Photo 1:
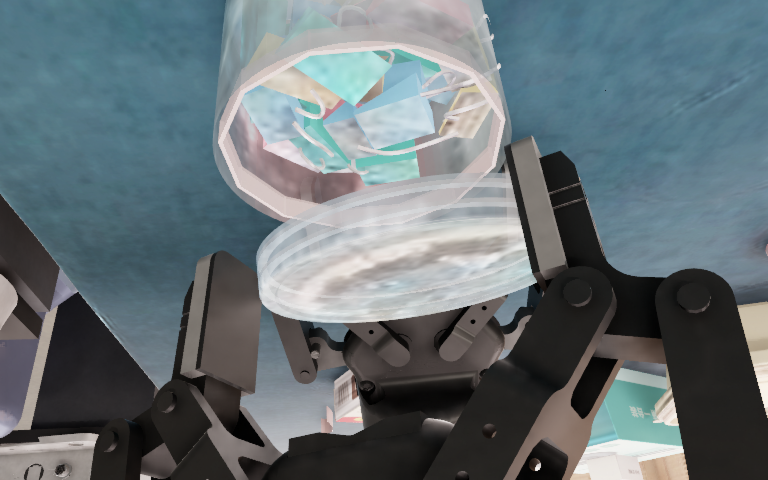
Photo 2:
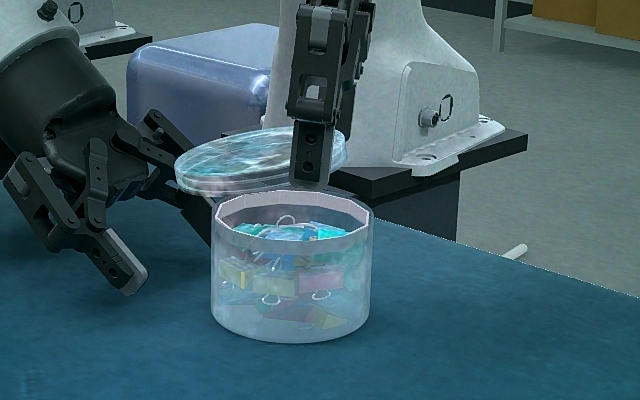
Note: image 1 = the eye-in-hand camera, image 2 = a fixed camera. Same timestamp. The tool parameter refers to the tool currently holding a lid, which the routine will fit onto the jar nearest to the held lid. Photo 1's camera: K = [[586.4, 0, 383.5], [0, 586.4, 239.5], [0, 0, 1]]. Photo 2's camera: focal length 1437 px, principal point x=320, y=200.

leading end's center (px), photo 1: x=414, y=246
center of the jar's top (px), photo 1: x=364, y=155
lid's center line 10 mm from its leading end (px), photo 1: x=419, y=274
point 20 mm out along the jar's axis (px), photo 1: x=367, y=204
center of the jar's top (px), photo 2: x=292, y=214
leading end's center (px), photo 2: x=262, y=169
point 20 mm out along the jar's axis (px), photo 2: x=293, y=182
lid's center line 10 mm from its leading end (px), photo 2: x=259, y=153
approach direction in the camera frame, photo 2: [-0.03, 0.95, 0.32]
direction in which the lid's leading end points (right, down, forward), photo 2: [0.15, 0.95, 0.28]
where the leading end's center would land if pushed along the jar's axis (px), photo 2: x=261, y=215
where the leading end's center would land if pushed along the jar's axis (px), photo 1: x=405, y=174

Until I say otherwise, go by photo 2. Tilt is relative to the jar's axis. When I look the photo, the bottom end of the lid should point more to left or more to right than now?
left

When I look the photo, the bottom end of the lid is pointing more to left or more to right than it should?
right

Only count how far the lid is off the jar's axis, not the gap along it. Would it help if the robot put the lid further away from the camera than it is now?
Yes

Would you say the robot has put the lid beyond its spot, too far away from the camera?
No

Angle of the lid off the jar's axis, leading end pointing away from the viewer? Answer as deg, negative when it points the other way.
-2

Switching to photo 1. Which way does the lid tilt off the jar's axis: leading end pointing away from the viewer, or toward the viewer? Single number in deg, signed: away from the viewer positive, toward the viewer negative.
-10

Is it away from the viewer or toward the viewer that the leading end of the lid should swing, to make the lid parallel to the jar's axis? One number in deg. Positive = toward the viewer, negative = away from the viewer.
-10

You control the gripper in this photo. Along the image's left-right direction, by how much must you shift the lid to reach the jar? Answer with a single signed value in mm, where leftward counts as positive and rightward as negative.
+13.6 mm

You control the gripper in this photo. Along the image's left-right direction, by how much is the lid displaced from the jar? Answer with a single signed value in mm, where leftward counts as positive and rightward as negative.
-13.6 mm
